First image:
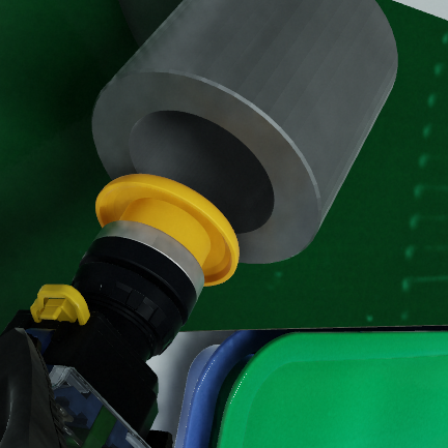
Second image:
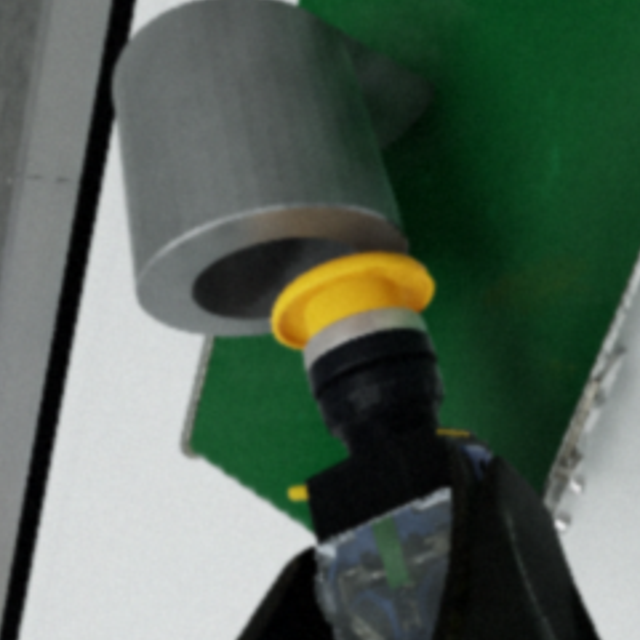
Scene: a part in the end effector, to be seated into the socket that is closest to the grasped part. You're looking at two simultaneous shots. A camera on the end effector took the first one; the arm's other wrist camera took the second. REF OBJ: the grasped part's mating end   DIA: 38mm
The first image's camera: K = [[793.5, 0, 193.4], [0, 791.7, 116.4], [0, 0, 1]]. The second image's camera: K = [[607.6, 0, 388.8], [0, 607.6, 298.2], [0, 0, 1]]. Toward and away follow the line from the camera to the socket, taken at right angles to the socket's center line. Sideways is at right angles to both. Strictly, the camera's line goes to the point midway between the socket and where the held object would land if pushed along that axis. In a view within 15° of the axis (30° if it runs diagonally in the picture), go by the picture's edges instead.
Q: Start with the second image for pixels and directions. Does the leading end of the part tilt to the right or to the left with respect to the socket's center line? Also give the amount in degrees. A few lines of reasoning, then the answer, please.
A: Leading end at (349, 291)
50 mm back along its center line: (414, 505)
If it were straight, that would be at (406, 510)
The difference has a component of 7.4 px to the right
At about 5.02 px/mm, that's 7.4 / 5.02 = 1.5 mm
Its rear end leans asin(1.5 / 50) = 2° that way, so its leading end points to the left
=> 2° left
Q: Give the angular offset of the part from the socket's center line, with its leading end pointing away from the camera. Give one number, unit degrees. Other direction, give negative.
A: 5
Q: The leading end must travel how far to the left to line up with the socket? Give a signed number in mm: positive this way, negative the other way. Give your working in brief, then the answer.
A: Leading end at (349, 291), socket at (280, 282)
Gap along the axis ≈ 4.6 mm
Pushed straight in, it lands at (344, 274)
Its miss has a component of 64.7 px to the right
Scale that way ≈ 4.34 px/mm
Offset = 64.7 / 4.34 = 14.9 mm
=> 14.9
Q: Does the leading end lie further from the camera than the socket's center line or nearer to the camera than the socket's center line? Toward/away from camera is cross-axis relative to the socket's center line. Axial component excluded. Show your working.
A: The second image: leading end at (349, 291), socket at (280, 282)
The first image: leading end at (173, 219), socket at (199, 174)
Let g be the gap along the axis, d the offset away from the second image's camera, and s the offset to the right in the second image
s ≈ 14.9 mm
In the second image it looks 5.2 mm out along the axis: 0.9 g + 0.44 d - 0.03 s = 5.2
In the first image it looks 1.1 mm across the axis (right is positive): -0.96 d + 0.29 s = 1.1
Solving: g = 4.6 mm, d = 3.4 mm
=> Further
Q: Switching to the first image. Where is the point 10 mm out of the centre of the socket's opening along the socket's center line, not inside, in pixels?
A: (178, 203)
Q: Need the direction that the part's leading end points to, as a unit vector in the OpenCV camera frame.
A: [0.39, -0.67, 0.63]
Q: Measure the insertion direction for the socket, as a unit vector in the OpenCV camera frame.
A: [0.47, -0.62, 0.63]
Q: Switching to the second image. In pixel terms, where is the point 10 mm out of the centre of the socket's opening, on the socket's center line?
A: (288, 322)
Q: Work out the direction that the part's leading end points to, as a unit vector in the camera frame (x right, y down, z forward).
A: [-0.29, -0.85, 0.45]
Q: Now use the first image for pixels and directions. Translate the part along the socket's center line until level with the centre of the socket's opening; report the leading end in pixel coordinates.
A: (181, 206)
